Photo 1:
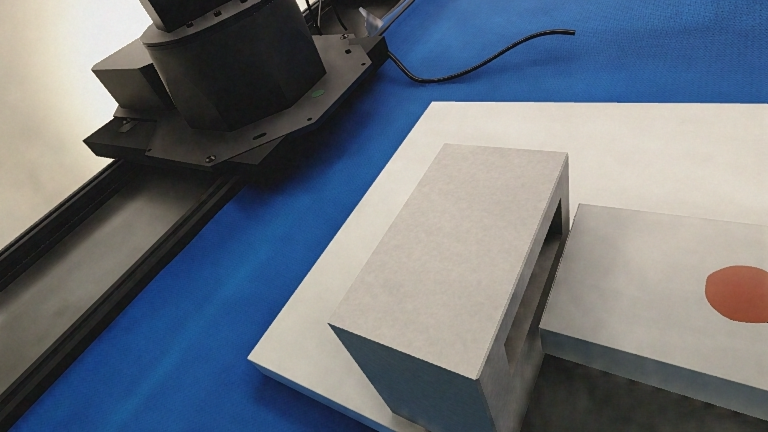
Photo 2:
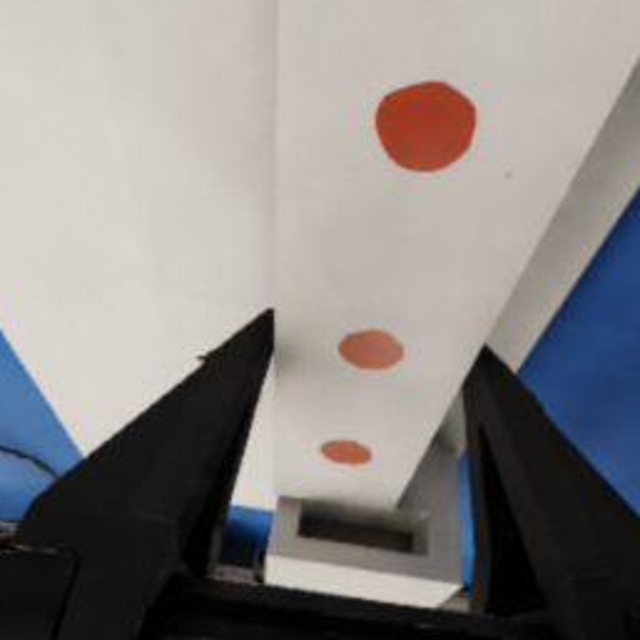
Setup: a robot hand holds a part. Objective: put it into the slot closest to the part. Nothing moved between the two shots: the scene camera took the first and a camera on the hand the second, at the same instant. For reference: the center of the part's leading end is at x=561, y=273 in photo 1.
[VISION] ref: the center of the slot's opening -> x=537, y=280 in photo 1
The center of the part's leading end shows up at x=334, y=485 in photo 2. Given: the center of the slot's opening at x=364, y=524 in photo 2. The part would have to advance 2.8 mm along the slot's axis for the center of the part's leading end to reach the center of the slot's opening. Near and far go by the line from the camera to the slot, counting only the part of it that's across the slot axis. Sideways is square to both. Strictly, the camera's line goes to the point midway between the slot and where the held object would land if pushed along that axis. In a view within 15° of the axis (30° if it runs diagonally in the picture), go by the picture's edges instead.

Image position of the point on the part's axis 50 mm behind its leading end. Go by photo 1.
x=743, y=310
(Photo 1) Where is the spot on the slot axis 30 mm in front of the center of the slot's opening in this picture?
x=648, y=307
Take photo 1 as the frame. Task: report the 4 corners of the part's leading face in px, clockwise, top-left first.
x=578, y=202, x=579, y=231, x=541, y=352, x=538, y=327
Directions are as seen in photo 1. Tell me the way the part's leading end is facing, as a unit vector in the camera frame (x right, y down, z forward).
[-0.83, -0.14, 0.54]
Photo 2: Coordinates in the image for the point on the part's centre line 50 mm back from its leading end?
x=348, y=432
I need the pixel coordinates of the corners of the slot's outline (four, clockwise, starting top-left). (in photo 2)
x=303, y=493, x=427, y=513, x=427, y=556, x=296, y=536
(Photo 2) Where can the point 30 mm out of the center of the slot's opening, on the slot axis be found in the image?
x=376, y=497
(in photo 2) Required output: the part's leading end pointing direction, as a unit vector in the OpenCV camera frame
[-0.12, 0.61, 0.79]
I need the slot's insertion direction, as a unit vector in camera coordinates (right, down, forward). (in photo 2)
[-0.13, 0.61, 0.78]
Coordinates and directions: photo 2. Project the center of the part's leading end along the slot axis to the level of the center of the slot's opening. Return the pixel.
x=334, y=488
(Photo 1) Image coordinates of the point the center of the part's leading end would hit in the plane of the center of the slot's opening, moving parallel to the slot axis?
x=552, y=271
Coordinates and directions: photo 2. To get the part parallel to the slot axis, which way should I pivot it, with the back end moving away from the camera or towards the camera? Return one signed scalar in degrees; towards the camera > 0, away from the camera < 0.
-1
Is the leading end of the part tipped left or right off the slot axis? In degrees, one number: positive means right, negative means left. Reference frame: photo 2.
1
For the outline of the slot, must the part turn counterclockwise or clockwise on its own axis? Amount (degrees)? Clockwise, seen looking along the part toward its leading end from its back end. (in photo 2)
clockwise, 1°
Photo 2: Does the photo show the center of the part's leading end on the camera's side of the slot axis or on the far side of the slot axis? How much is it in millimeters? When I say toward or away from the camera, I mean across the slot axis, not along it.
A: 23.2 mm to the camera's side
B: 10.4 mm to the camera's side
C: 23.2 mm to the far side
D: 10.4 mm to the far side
D
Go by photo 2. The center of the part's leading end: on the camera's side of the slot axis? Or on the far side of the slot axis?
far side
